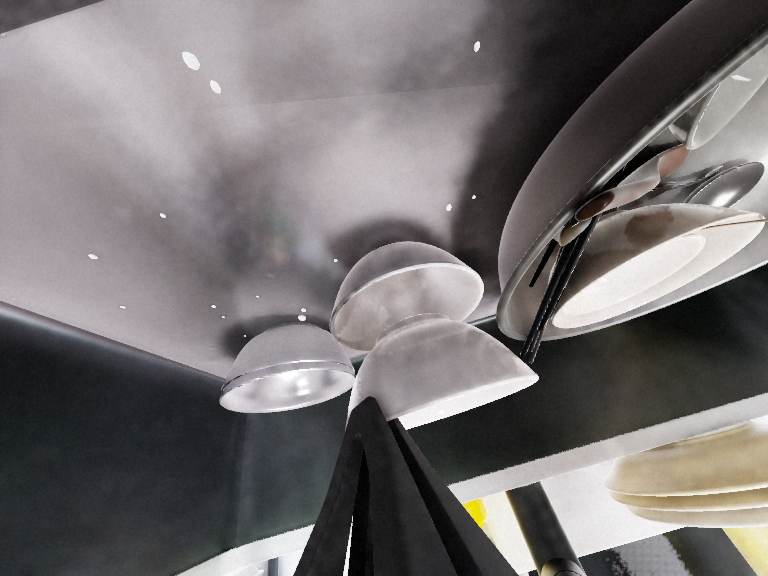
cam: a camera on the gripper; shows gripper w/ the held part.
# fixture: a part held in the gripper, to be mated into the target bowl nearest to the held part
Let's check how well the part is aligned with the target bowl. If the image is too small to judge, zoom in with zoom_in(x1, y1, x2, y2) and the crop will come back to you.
zoom_in(260, 200, 520, 460)
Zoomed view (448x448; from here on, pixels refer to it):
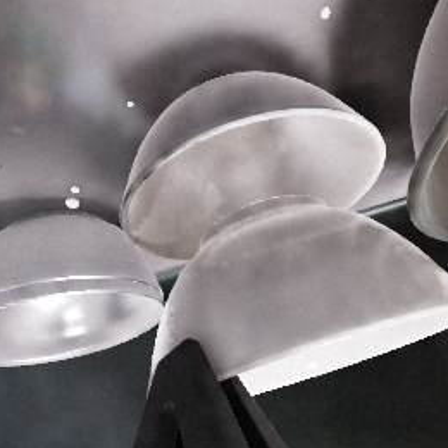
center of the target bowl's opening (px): (256, 202)
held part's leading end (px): (262, 227)
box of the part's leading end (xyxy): [198, 192, 325, 255]
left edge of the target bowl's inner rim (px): (136, 241)
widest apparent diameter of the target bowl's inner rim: 263 px
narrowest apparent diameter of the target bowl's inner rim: 123 px
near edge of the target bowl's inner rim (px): (232, 129)
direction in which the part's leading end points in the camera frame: [-0.26, -0.80, 0.54]
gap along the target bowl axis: 11.8 mm
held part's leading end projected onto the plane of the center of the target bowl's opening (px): (254, 202)
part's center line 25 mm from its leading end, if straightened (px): (282, 286)

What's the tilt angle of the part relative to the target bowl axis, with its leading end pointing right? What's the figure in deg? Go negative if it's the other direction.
-1

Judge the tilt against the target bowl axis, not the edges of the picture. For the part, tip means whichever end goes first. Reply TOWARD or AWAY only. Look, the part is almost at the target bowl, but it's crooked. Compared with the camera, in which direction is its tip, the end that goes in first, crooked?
TOWARD

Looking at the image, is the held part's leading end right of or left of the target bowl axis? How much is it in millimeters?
0.8 mm left
